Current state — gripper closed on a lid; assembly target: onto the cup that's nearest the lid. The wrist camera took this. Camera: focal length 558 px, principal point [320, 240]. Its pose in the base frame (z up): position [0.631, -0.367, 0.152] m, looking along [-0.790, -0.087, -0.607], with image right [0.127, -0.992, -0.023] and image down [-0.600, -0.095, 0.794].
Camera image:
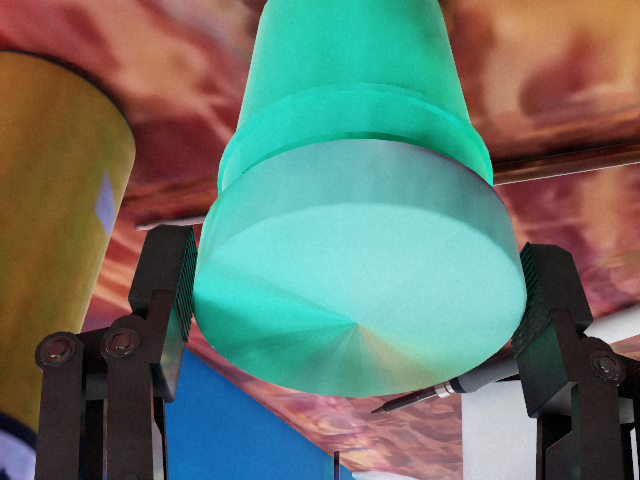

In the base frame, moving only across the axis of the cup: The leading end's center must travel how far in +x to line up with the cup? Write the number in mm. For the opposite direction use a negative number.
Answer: -0.6
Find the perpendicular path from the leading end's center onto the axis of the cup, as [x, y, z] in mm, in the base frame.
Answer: [-0.6, 0.0, 0.0]
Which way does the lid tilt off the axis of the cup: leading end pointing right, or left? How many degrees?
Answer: left, 1°
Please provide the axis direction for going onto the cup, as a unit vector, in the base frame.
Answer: [0.00, 0.00, -1.00]
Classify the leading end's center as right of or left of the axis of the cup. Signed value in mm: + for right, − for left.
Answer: 0.1
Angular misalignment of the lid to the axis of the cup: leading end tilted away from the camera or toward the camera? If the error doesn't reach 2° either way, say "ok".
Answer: away
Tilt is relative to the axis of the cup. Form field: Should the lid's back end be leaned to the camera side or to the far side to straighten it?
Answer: The back end should be leaned 5° to the far side.
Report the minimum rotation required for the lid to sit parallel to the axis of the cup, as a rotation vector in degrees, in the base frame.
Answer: [0, -5, 0]
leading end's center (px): [355, 262]
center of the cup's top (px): [354, 231]
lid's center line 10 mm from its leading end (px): [356, 300]
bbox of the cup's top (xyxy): [221, 131, 487, 299]
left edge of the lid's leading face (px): [203, 266]
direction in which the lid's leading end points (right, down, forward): [0.02, -0.74, 0.67]
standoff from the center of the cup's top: 9.1 mm
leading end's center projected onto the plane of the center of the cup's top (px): [354, 229]
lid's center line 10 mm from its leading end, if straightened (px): [355, 302]
